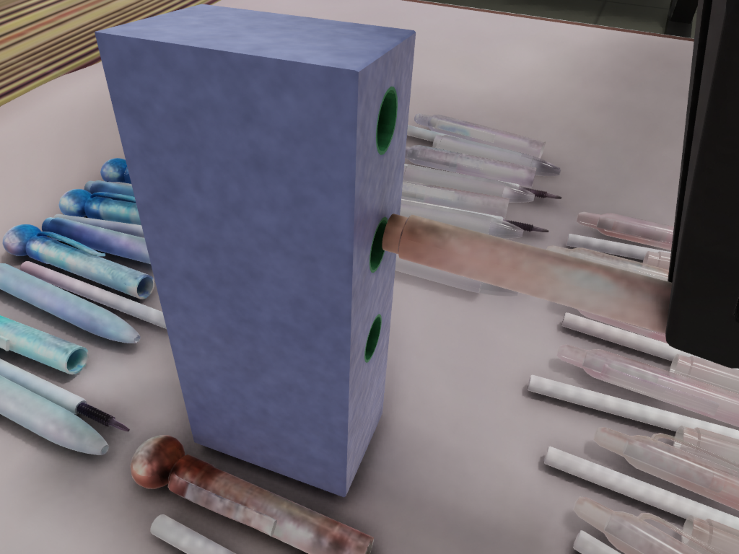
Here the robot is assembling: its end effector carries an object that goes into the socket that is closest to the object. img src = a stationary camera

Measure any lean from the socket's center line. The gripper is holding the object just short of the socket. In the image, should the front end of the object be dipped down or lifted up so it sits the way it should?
down

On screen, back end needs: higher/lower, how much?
Higher, 2°

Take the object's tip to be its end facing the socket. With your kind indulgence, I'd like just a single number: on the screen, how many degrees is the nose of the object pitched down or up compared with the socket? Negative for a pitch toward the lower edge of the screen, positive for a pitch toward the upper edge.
+2°

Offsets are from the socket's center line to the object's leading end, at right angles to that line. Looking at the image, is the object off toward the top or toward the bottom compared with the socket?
It's off toward the top of the image.

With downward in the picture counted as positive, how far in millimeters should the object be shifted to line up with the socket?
+3.6 mm
